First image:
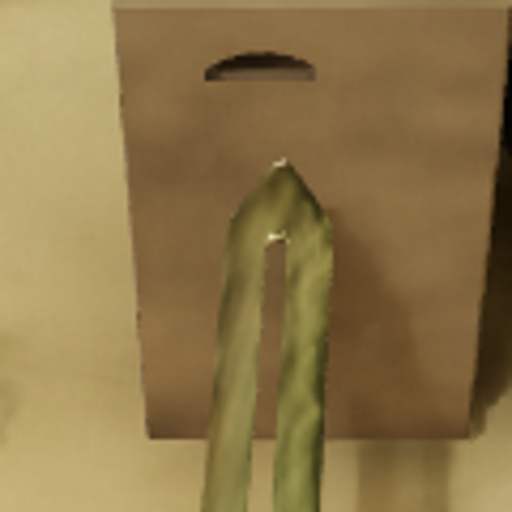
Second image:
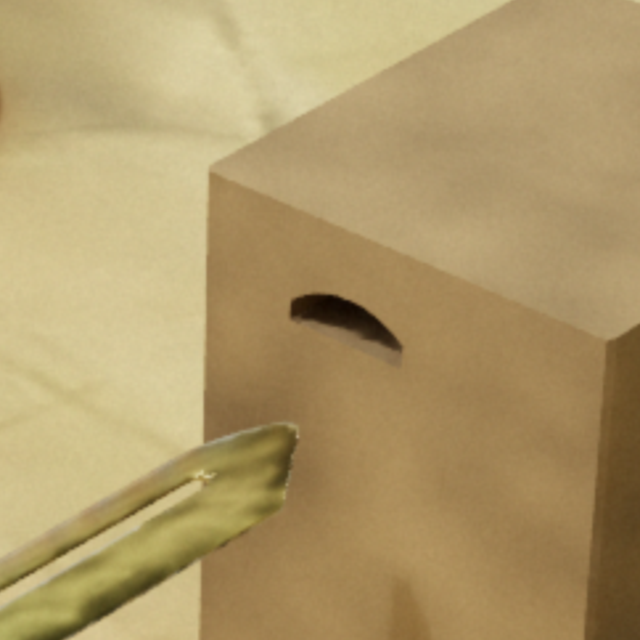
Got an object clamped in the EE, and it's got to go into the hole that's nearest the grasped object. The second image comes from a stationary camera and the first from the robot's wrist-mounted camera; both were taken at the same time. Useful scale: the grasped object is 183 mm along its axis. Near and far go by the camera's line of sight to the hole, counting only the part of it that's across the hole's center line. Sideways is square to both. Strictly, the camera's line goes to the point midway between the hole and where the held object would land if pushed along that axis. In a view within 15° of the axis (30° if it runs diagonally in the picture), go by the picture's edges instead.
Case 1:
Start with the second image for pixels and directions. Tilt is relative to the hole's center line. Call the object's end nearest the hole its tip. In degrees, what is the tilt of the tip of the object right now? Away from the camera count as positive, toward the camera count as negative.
-5°
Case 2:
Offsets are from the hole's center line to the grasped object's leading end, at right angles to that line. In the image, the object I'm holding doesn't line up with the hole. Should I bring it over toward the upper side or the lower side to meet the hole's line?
upper
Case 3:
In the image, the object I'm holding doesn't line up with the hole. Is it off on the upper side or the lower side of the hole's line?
lower
